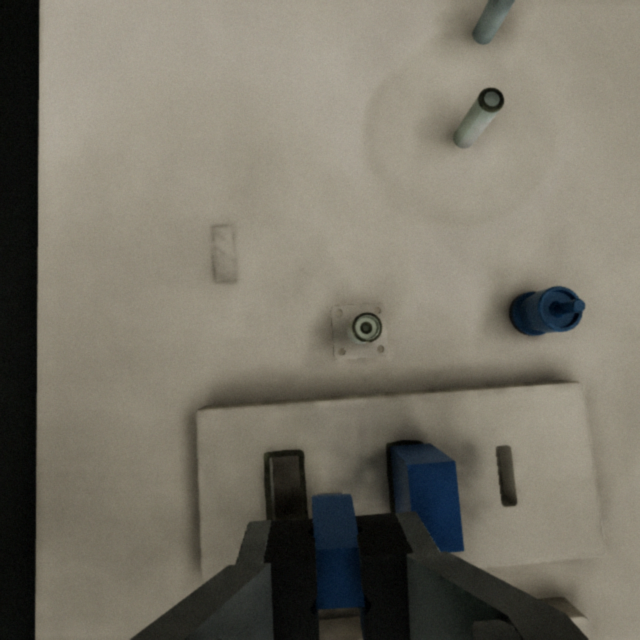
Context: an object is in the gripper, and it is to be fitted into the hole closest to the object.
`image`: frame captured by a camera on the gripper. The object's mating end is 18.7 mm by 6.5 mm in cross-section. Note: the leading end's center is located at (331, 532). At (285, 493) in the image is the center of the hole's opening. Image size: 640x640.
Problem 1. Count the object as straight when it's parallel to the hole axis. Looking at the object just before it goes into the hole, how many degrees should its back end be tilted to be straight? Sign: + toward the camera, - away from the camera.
-9°
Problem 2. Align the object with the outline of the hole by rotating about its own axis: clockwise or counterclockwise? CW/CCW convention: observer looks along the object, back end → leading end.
Counterclockwise
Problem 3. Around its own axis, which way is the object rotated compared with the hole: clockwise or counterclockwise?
Clockwise
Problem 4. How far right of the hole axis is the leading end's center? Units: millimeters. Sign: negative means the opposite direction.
12.3
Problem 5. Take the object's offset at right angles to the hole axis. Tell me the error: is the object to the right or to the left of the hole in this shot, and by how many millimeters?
To the right, 12.3 millimeters
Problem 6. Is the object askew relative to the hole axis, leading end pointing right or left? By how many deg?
Right, 1 degree
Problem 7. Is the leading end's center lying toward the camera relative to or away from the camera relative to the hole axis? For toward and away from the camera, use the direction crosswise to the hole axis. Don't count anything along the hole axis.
Away
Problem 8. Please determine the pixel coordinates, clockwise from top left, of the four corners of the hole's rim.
(268, 457), (298, 455), (303, 529), (272, 532)
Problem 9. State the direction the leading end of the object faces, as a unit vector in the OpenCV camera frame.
[-0.02, 0.25, 0.97]
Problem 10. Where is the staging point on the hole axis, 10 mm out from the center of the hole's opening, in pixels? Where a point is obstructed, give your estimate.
(283, 507)
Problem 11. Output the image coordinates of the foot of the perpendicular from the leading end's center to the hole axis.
(283, 507)
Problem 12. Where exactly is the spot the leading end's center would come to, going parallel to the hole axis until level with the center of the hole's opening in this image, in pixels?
(329, 515)
